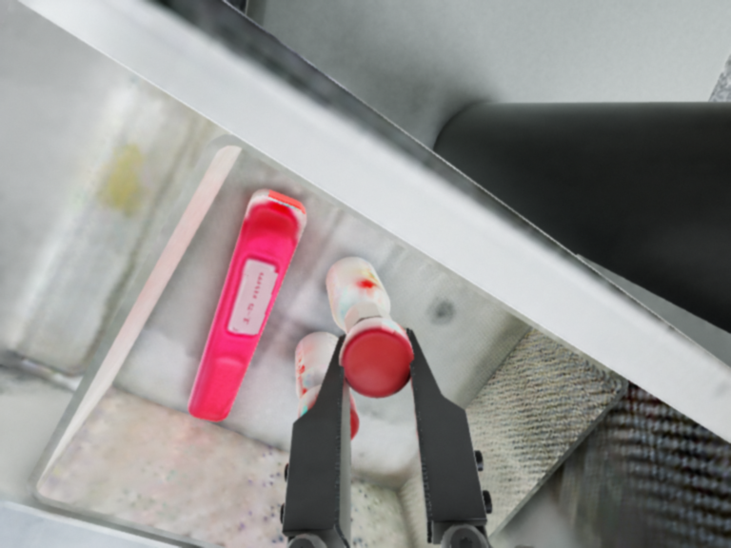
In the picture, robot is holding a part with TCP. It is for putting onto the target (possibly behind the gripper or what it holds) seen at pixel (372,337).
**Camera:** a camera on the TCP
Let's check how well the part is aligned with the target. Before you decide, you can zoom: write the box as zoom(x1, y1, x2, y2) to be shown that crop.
zoom(310, 300, 420, 410)
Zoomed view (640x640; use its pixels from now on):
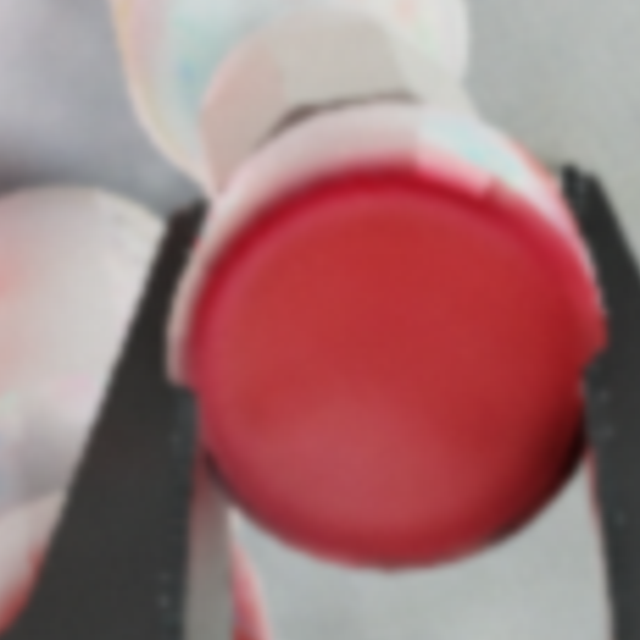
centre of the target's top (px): [362, 222]
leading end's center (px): [393, 296]
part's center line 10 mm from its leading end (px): [388, 352]
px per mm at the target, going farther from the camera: 14.4
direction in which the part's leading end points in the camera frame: [0.05, -0.12, 0.99]
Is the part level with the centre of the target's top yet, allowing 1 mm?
no
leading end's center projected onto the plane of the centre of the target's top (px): [367, 225]
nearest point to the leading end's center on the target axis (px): [388, 293]
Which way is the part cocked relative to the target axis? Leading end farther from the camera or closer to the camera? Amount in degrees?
18 degrees farther
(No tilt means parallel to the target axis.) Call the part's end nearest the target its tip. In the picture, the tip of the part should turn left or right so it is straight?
left
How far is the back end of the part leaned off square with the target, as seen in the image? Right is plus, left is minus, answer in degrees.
-7°
